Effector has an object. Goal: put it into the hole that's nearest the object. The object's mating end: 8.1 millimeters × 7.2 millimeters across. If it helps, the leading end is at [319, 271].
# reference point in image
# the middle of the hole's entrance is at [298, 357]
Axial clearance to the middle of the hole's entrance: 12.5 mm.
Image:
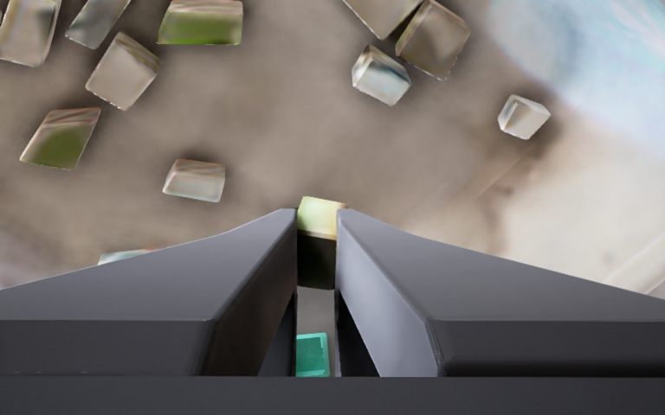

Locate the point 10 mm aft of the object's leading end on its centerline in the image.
[320, 227]
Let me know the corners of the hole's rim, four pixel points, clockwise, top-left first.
[274, 341], [321, 336], [324, 374], [274, 380]
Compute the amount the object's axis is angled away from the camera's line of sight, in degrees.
41
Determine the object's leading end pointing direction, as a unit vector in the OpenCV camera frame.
[-0.02, 0.71, 0.70]
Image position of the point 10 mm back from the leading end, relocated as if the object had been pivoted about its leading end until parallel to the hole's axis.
[313, 220]
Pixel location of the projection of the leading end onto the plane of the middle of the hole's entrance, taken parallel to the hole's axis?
[326, 329]
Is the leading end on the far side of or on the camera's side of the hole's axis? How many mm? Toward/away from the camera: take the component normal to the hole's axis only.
5.5 mm to the far side
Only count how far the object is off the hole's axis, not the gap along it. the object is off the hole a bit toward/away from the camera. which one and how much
away, 5.5 mm
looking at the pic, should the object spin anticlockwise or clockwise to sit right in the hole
anticlockwise
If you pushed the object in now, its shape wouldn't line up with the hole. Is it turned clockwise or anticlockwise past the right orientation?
It's turned clockwise past it.
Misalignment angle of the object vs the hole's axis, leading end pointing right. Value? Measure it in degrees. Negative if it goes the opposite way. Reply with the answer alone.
-5
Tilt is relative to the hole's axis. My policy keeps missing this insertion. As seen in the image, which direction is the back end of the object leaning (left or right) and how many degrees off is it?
Right, 5 degrees
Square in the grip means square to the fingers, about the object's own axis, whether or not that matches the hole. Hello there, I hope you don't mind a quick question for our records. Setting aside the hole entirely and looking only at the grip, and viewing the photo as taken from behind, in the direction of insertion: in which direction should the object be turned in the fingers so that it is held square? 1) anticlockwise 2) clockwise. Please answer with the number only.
1
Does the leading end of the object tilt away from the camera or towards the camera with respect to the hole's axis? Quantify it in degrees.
11 degrees away
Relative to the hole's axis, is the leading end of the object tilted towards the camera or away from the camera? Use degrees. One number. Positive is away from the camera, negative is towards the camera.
11
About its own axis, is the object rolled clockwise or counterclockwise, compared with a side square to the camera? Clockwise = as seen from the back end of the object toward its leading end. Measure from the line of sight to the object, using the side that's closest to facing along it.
clockwise
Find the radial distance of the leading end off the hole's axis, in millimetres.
7.6
